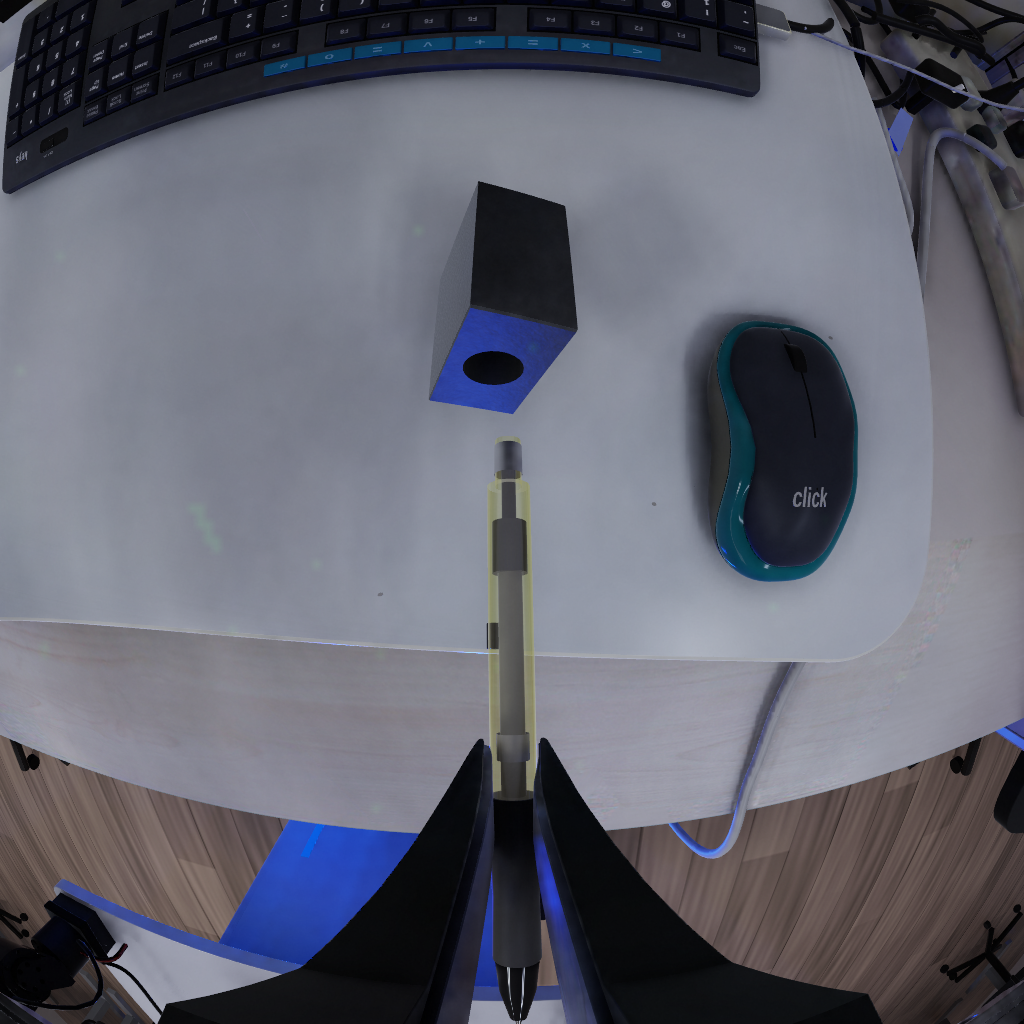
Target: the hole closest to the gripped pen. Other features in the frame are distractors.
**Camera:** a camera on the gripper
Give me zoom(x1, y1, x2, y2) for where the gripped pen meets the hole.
zoom(330, 320, 650, 640)
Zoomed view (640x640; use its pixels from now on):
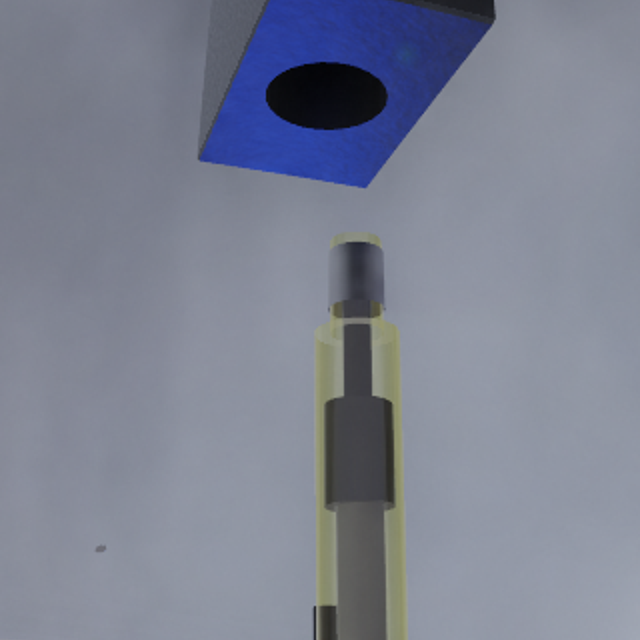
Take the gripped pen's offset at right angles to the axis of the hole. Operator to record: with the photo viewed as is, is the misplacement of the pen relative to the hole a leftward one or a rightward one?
Rightward
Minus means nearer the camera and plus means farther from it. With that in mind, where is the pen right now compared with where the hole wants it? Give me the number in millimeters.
+11 mm
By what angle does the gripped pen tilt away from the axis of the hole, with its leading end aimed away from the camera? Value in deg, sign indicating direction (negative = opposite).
0
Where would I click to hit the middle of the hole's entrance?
[326, 97]
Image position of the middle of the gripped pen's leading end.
[355, 242]
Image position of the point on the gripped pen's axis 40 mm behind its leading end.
[361, 590]
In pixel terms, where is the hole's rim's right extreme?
[388, 98]
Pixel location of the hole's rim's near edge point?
[326, 61]
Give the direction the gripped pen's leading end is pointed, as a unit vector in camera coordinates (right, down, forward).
[-0.02, -0.95, 0.31]
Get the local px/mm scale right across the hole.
9.0
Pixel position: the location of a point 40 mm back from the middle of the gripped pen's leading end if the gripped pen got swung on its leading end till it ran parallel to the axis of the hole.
[355, 590]
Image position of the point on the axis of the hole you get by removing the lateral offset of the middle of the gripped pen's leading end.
[324, 195]
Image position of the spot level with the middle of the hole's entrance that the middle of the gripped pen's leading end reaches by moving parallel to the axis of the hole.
[355, 150]
